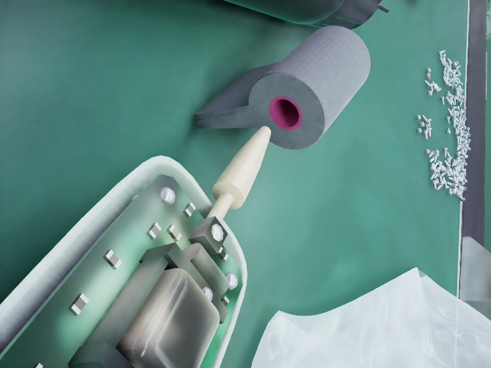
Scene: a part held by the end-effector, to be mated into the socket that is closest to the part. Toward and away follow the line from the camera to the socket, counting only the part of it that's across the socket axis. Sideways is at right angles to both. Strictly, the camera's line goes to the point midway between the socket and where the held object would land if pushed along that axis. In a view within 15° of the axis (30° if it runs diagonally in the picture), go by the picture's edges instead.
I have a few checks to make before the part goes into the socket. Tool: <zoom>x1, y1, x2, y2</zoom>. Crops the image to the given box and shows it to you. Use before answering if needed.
<zoom>210, 60, 360, 210</zoom>
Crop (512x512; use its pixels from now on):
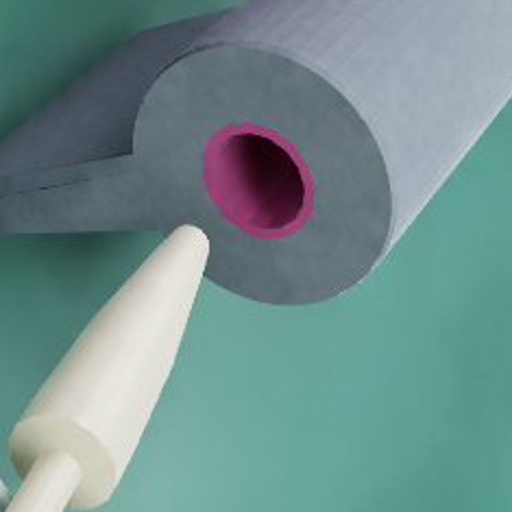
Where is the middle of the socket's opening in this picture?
(257, 181)
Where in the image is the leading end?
(190, 242)
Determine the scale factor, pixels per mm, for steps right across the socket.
14.1
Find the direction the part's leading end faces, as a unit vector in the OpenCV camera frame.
[0.32, -0.59, 0.74]
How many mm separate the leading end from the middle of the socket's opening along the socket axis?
9 mm
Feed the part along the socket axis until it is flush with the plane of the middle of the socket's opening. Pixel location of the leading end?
(251, 179)
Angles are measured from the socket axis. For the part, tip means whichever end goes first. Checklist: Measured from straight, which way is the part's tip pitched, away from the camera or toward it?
The tip is pitched 6° away from the camera.
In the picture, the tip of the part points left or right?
left
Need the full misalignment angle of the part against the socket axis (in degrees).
10°
